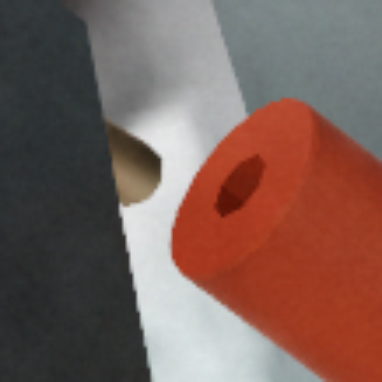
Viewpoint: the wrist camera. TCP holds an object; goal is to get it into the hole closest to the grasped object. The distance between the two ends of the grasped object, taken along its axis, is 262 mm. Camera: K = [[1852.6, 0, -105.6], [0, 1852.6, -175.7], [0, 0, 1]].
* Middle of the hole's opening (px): (239, 185)
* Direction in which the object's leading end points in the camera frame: [0.74, 0.50, 0.46]
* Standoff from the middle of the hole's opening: 1.02 cm
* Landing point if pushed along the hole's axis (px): (221, 238)
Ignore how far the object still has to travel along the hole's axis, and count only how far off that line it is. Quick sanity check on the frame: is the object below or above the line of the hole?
Below
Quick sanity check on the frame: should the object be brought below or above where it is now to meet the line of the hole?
Above
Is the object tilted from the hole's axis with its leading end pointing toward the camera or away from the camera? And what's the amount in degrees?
Away, 17 deg
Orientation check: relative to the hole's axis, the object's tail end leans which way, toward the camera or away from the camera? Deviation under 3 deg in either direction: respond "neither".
Toward
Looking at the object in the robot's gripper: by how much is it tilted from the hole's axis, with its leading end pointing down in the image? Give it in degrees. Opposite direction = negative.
-4
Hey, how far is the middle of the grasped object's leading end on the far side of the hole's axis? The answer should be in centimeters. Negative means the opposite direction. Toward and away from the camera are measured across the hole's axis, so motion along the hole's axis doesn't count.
-0.39
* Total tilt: 18 deg
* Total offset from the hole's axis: 0.67 cm
